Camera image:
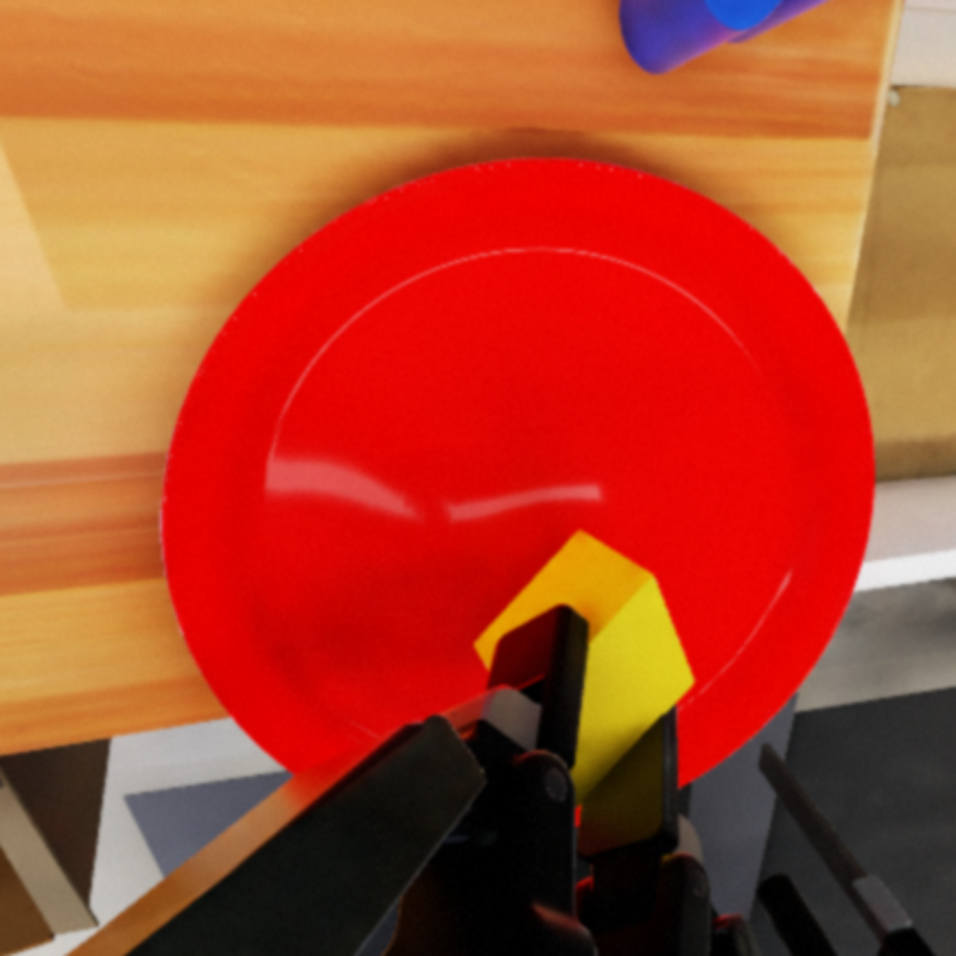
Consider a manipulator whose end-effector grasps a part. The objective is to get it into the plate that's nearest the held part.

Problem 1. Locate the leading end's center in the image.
[549, 631]
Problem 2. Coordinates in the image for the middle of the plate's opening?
[565, 588]
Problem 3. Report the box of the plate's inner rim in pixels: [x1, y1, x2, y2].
[170, 167, 871, 832]
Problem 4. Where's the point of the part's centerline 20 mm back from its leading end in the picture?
[577, 661]
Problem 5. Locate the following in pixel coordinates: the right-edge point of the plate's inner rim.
[870, 448]
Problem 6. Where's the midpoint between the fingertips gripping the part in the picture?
[589, 668]
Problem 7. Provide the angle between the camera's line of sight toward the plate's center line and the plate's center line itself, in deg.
30.1 degrees
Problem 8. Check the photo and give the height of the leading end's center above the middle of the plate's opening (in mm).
8.0 mm
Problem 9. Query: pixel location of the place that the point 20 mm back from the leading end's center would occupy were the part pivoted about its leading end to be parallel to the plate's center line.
[567, 674]
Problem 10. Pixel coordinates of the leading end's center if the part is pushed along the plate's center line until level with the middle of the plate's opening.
[542, 616]
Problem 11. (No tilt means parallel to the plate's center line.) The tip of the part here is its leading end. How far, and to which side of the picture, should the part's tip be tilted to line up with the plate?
9.7° to the right
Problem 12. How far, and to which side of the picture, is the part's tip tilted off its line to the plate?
9.7° to the left
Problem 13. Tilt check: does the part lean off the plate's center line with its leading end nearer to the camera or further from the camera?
Further
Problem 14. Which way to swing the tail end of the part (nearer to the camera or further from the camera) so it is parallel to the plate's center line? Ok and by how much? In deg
Further, 5.1 degrees
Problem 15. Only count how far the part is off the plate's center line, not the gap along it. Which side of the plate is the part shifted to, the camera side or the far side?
The far side, 4.9 mm.
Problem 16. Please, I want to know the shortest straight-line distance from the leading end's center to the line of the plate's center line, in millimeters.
10.0 mm
